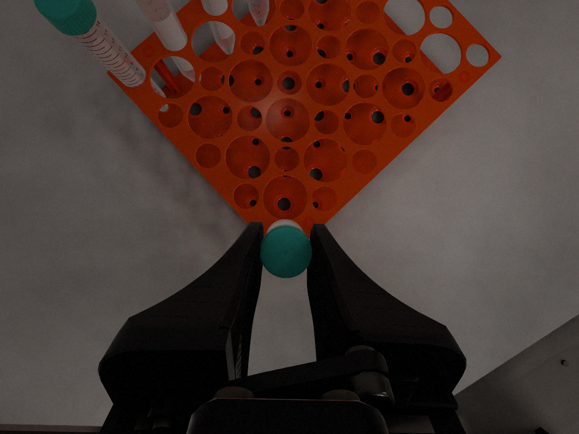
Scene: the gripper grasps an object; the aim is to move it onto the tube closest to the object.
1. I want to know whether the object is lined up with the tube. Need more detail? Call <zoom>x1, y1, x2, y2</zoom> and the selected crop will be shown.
<zoom>220, 170, 340, 290</zoom>
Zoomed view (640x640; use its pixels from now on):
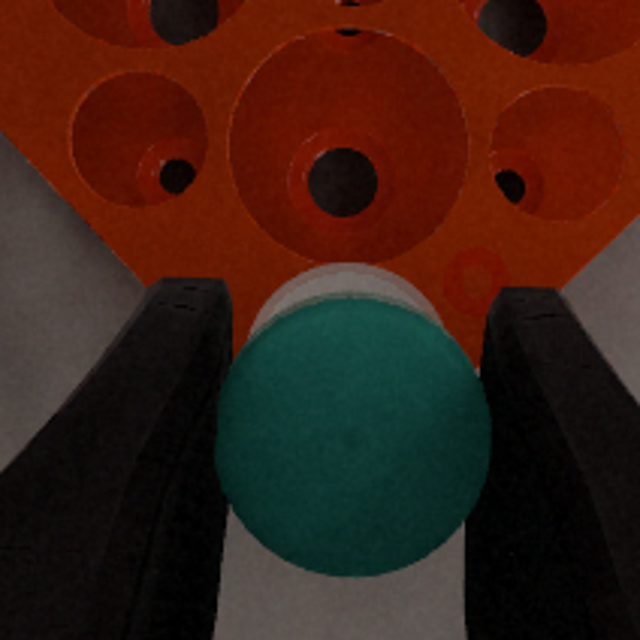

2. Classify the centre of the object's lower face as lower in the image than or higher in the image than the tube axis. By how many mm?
4.6 mm lower

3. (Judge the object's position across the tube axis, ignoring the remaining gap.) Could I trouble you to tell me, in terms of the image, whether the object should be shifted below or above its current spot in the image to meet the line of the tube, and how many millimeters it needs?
Above, 4.6 mm

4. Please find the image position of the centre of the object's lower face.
(351, 426)

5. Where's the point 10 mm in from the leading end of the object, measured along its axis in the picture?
(352, 437)

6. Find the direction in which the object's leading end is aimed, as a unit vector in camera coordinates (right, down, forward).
[-0.02, 0.03, 1.00]

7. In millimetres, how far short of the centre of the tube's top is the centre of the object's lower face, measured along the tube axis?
Can't tell exactly when looking along the axis: probably 0 to 5 mm. A side view would help.

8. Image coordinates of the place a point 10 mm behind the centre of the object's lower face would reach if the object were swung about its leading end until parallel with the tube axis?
(354, 436)

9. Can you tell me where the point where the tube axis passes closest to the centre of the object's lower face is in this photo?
(348, 367)

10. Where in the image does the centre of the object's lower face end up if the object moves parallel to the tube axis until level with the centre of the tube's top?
(350, 423)

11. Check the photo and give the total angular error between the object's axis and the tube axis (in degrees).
0.9
